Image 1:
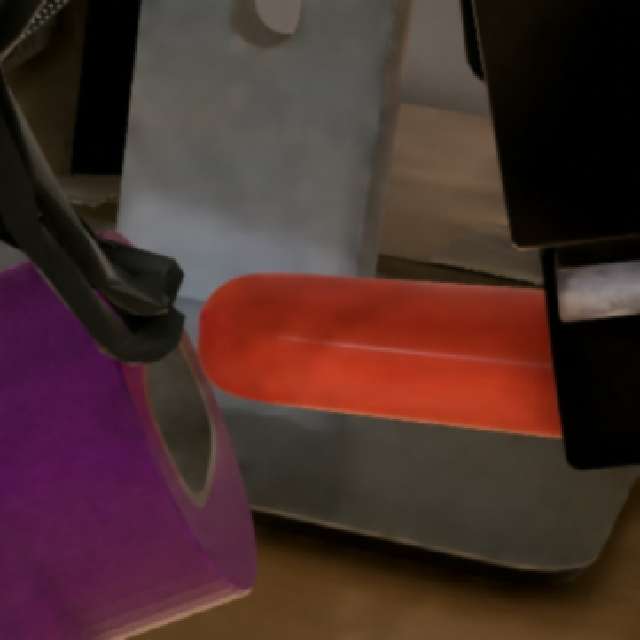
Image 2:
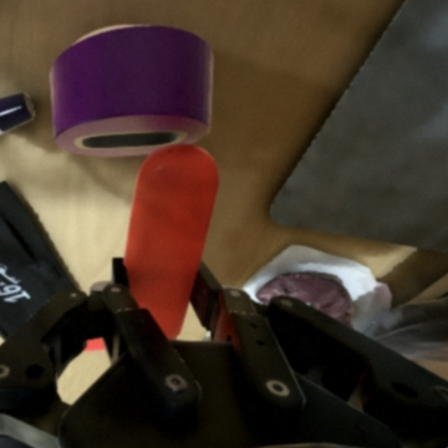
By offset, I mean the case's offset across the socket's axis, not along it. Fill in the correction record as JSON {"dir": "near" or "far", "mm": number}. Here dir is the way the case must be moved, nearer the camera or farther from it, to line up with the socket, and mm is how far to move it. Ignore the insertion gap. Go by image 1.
{"dir": "near", "mm": 20}
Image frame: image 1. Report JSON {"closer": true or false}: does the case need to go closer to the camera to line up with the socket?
{"closer": true}
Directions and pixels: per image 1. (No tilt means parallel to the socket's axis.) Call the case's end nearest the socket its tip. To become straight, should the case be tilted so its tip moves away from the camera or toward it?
It should be tilted so its tip moves away from the camera.
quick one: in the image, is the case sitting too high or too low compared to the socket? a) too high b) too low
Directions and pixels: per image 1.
a
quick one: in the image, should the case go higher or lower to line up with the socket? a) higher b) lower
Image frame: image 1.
b
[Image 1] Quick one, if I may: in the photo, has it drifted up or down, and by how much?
Up, 12 mm
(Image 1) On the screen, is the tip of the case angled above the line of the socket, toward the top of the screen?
Yes
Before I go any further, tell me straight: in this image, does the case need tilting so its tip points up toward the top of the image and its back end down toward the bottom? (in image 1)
No
